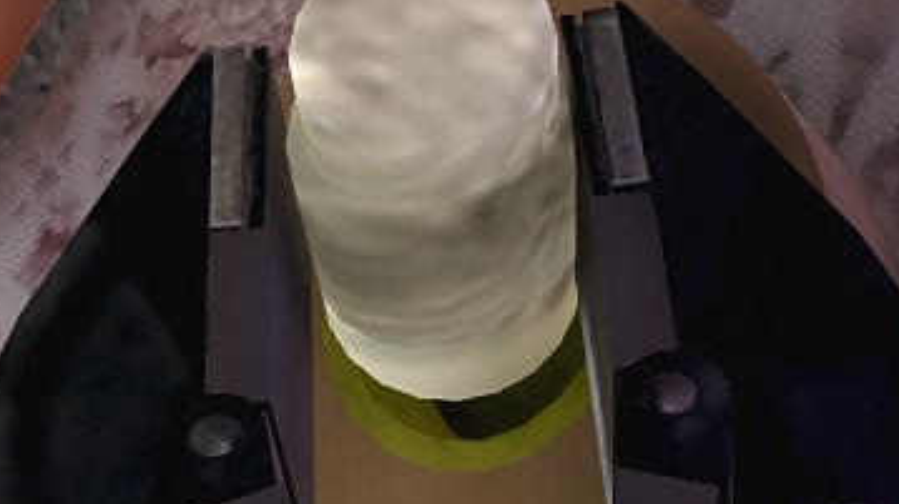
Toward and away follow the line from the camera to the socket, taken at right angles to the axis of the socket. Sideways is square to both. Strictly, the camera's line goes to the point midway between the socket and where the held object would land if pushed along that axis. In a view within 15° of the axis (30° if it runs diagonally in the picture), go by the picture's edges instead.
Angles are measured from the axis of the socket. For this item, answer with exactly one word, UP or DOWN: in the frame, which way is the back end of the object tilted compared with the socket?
UP
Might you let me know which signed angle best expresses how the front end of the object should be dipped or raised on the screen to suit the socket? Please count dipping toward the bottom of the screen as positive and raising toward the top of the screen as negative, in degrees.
-22.8°
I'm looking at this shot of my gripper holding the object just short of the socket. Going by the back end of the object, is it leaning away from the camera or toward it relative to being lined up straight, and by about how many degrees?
Toward the camera, 12.5°
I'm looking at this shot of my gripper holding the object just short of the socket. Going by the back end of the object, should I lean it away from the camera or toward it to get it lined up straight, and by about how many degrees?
Away from the camera, 12.5°
